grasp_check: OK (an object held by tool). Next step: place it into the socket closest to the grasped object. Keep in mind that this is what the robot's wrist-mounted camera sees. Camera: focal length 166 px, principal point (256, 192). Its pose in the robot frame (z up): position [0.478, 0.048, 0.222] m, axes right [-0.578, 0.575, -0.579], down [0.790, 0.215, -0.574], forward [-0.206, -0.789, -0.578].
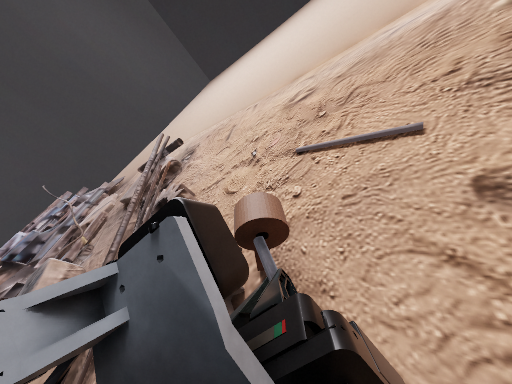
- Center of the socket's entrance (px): (262, 236)
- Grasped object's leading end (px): (258, 239)
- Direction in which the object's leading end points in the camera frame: [-0.35, -0.64, 0.69]
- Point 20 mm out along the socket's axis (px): (264, 252)
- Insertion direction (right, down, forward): [-0.11, -0.65, 0.75]
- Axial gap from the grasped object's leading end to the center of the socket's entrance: 0.63 cm
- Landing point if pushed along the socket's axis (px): (257, 234)
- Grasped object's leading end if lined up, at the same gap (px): (263, 241)
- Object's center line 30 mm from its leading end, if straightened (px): (261, 266)
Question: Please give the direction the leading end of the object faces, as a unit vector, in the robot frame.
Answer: [-0.44, -0.88, 0.17]
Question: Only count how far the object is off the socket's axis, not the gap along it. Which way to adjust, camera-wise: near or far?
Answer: Far.
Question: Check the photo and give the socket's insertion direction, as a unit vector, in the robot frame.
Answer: [-0.61, -0.79, 0.00]
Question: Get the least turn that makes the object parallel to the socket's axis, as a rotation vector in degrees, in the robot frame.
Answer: [8, -6, -11]
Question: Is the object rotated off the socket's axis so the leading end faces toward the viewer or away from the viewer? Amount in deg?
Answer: Toward, 3°
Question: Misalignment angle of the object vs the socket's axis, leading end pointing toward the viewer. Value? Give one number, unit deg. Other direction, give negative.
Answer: 3
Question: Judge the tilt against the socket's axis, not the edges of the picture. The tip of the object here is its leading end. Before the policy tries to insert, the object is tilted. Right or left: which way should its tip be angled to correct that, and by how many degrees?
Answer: Right, 14 degrees
